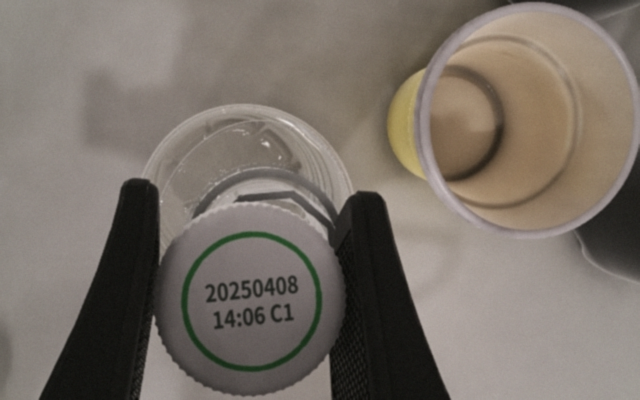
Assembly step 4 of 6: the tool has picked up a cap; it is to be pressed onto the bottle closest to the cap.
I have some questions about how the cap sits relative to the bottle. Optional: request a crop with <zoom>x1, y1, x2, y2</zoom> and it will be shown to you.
<zoom>140, 100, 440, 400</zoom>
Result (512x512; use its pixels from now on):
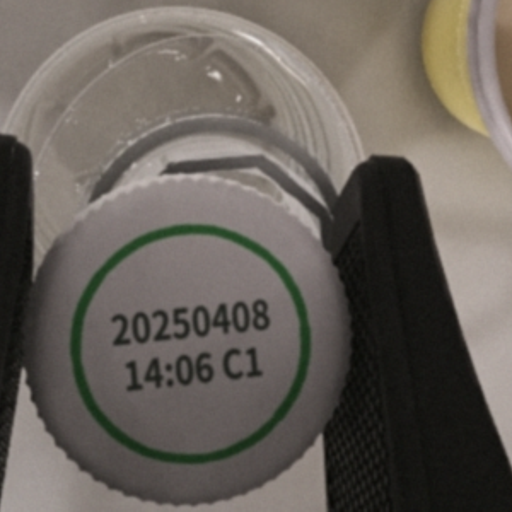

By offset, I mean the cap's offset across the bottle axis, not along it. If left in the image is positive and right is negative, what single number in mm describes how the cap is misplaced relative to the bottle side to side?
+5.0 mm

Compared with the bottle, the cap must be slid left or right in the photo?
Right

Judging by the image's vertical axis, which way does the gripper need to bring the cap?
Up

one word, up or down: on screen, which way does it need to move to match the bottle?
up

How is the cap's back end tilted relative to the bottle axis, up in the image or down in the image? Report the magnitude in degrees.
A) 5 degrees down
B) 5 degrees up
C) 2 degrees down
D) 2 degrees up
B

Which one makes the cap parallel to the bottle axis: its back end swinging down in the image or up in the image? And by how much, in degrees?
Down, 5 degrees
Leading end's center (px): (181, 324)
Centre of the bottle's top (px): (226, 270)
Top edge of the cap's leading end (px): (178, 173)
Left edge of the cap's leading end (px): (26, 330)
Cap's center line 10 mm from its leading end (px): (188, 337)
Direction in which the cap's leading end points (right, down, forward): [-0.17, -0.01, 0.99]
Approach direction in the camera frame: [-0.17, -0.09, 0.98]

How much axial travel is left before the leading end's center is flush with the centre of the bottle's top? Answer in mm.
Hard to tell from nearly end-on: about 0 to 8 mm. A side view would help.
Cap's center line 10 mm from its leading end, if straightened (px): (188, 346)
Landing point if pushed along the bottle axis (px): (179, 318)
